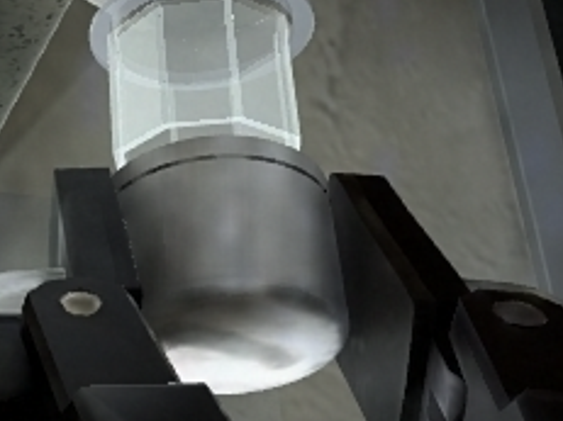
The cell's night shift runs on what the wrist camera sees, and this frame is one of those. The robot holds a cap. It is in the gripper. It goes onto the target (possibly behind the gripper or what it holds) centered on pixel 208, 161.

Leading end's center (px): [211, 198]
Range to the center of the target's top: 17.4 cm
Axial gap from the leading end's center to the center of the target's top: 4 mm
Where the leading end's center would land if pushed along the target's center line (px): [209, 169]
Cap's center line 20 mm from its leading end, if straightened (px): [225, 339]
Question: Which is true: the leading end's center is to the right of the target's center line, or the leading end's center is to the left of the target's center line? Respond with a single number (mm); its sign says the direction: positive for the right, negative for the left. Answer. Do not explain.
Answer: 0
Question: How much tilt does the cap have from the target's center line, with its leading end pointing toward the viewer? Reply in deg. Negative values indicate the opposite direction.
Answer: -7
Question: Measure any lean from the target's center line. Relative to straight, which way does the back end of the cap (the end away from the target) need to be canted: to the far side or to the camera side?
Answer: Far side
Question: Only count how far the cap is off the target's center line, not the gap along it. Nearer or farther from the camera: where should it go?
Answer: nearer
